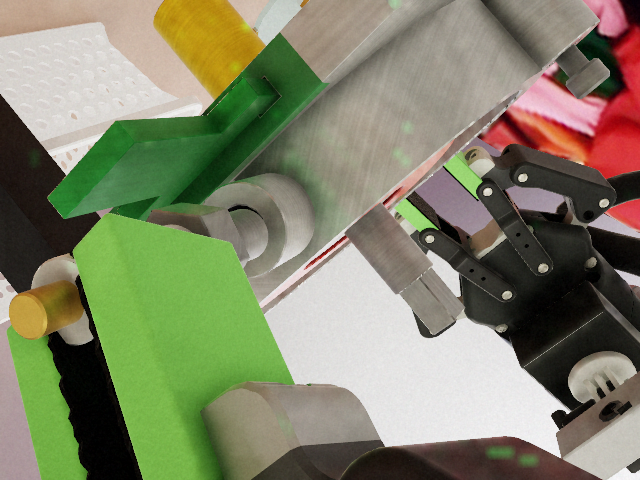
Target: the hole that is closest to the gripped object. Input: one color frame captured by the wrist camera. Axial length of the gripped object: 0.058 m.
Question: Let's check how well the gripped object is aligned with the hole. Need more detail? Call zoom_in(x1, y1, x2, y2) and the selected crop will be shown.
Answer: zoom_in(210, 190, 330, 310)
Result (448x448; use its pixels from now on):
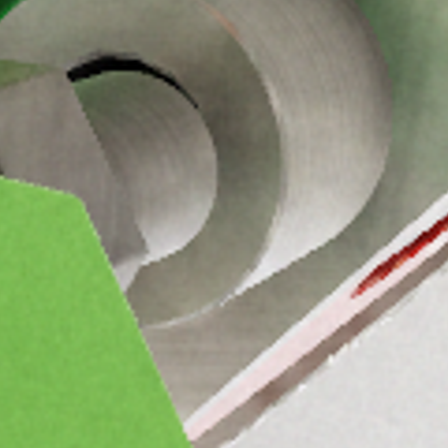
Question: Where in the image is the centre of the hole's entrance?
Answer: (116, 152)
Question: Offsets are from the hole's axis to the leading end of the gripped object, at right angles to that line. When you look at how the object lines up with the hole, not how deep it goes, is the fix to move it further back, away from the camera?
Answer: Yes
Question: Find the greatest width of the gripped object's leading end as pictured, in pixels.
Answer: 192
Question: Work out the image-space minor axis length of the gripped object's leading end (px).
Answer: 166
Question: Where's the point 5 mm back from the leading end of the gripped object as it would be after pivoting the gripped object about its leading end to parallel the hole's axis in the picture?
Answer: (92, 180)
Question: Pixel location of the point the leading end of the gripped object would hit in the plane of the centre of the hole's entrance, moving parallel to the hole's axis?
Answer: (177, 148)
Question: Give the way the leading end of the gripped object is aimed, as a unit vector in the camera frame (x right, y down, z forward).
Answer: [0.37, -0.18, 0.91]
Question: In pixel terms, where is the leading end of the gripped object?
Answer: (134, 164)
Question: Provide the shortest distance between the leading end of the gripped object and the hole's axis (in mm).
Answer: 3.6
